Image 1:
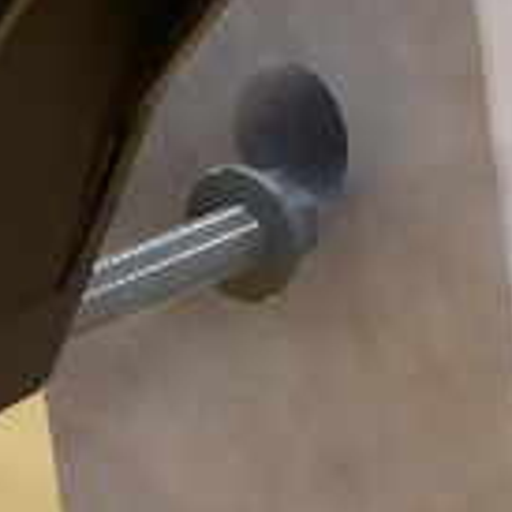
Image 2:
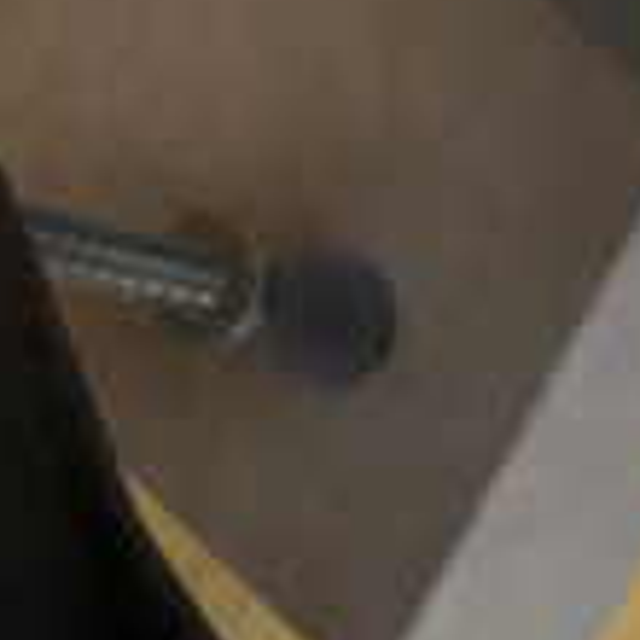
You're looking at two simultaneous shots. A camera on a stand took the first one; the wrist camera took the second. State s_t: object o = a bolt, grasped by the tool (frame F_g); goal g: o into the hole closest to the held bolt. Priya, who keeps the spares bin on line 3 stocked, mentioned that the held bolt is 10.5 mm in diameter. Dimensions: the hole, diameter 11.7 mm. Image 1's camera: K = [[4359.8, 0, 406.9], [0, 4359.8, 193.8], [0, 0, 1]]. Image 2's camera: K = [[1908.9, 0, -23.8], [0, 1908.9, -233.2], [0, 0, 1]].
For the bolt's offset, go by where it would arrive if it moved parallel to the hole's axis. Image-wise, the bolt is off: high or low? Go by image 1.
Low
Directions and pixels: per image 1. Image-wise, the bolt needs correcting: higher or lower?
Higher
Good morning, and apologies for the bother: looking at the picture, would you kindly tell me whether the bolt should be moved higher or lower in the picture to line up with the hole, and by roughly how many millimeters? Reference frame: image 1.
Higher, by 5.7 mm
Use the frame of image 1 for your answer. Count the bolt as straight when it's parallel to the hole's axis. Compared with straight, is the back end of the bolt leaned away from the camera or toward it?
Toward the camera
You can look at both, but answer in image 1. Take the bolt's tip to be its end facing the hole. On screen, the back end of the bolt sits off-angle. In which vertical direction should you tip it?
Up
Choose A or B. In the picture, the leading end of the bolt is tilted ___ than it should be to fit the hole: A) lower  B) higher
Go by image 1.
B
